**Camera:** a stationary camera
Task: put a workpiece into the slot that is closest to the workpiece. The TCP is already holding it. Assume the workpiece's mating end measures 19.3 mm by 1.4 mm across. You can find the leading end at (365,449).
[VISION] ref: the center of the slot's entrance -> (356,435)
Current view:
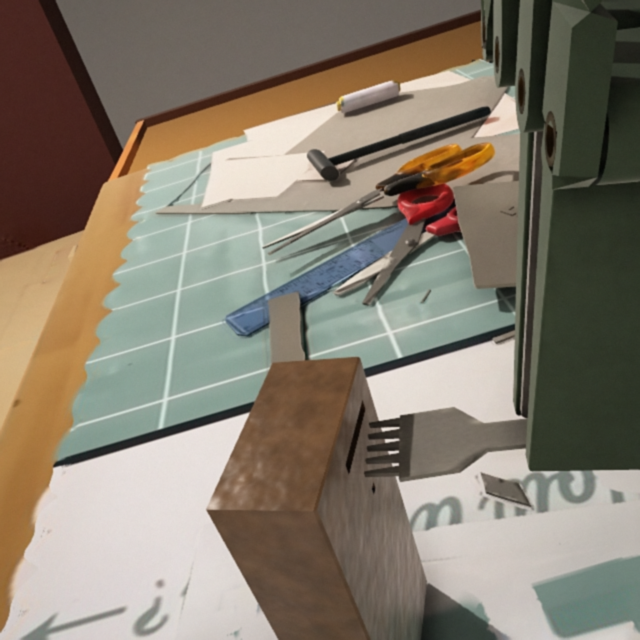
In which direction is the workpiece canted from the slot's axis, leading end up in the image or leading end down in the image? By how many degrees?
down, 5 deg
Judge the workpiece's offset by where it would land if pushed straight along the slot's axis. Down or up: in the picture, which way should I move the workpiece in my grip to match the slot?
up
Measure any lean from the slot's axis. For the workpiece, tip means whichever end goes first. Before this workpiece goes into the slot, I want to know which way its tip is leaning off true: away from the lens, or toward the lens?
Toward the lens
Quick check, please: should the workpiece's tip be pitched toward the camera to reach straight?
No
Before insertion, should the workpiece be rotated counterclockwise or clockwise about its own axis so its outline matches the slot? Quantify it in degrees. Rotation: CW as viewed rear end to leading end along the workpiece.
clockwise, 3 deg
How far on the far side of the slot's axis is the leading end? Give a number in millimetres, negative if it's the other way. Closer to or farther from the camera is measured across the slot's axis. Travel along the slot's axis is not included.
2
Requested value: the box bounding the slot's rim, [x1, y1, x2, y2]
[345, 399, 365, 475]
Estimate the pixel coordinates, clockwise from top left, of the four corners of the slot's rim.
(362,399), (365,409), (349,475), (345,465)
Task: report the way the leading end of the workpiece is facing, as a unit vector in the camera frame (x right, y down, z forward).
[-0.96, 0.15, 0.23]
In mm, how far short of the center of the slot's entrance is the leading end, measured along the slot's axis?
2 mm
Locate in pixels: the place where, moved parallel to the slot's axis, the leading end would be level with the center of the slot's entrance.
(359,449)
